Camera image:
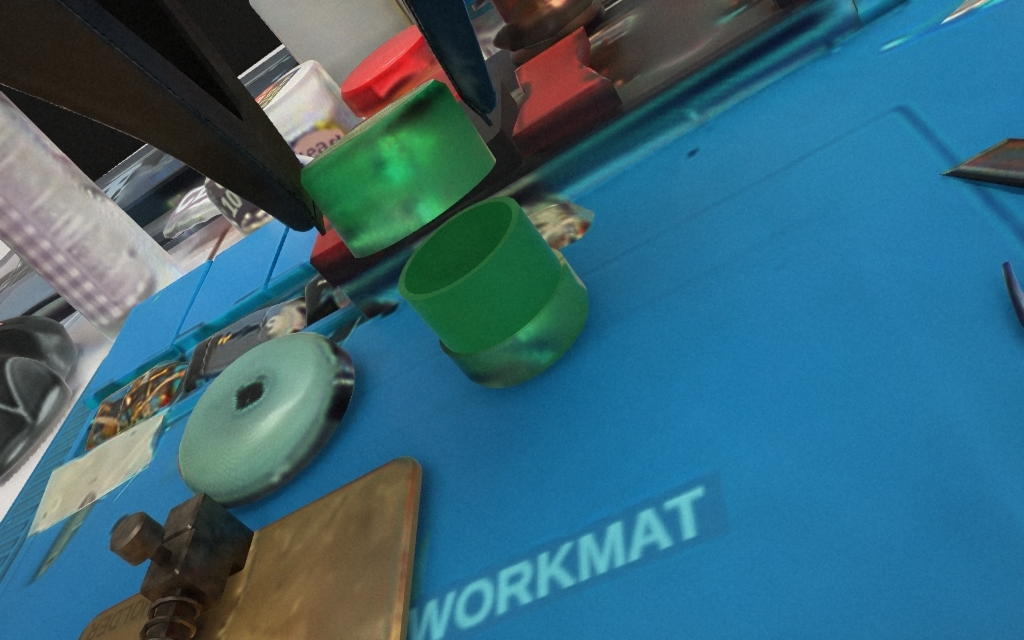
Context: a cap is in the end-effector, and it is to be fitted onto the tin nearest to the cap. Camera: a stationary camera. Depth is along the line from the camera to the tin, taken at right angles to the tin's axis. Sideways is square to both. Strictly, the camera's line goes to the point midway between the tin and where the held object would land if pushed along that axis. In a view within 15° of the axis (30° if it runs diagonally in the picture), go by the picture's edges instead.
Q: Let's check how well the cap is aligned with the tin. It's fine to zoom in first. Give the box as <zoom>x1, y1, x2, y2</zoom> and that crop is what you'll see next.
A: <zoom>310, 30, 630, 350</zoom>
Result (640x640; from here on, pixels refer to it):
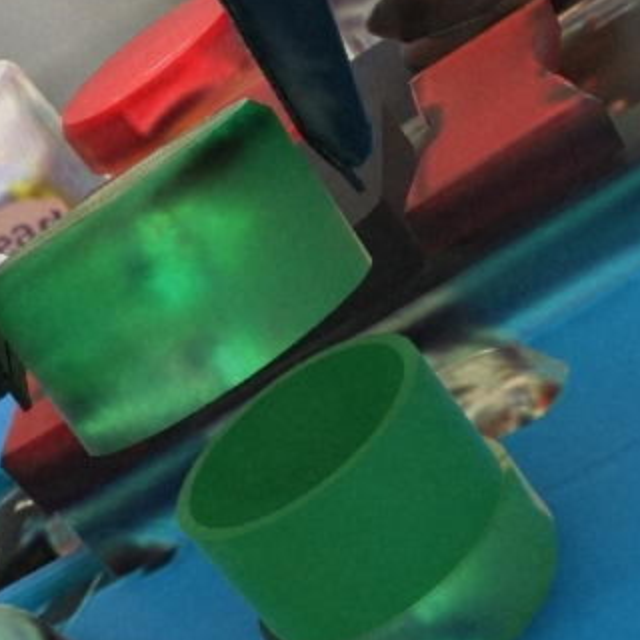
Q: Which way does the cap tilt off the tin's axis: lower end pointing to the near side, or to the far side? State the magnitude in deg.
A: near side, 10°
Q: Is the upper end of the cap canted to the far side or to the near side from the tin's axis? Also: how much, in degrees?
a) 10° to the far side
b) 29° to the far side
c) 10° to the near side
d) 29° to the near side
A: a
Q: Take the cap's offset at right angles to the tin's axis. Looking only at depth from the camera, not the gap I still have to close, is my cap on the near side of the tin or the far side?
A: It's on the far side.
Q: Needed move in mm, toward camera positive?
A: 2.1 mm
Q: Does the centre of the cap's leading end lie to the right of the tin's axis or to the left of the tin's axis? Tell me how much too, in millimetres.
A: left, 0.1 mm
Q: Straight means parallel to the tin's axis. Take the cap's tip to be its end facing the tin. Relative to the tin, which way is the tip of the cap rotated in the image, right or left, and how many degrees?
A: Left, 4 degrees
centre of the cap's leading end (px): (228, 353)
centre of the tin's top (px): (294, 433)
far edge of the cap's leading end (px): (210, 334)
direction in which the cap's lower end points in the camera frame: [0.54, 0.78, 0.32]
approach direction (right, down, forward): [0.55, 0.68, 0.48]
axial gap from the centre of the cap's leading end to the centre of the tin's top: 8.8 mm
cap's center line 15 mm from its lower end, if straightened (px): (119, 219)
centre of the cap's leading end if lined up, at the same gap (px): (234, 359)
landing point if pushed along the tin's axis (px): (287, 426)
